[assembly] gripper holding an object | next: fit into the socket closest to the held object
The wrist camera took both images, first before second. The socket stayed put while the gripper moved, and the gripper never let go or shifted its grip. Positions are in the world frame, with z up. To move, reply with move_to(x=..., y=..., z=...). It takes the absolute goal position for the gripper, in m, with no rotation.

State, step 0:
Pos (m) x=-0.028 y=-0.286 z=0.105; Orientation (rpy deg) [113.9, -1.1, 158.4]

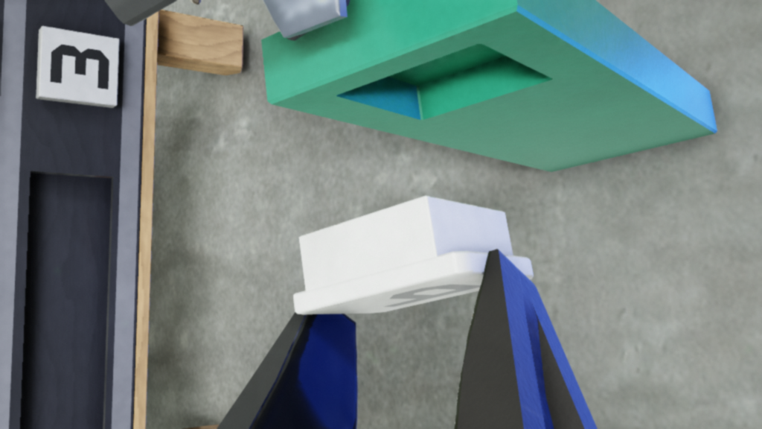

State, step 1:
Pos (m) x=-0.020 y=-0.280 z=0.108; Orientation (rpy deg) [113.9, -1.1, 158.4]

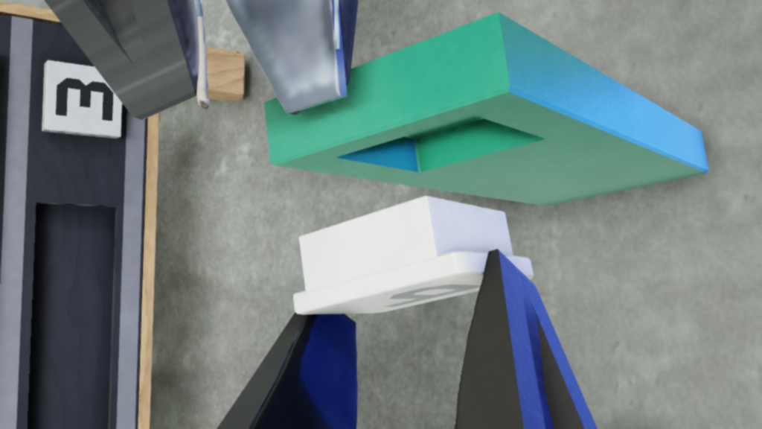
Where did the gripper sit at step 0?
x=-0.028 y=-0.286 z=0.105
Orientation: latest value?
[113.9, -1.1, 158.4]
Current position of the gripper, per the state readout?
x=-0.020 y=-0.280 z=0.108
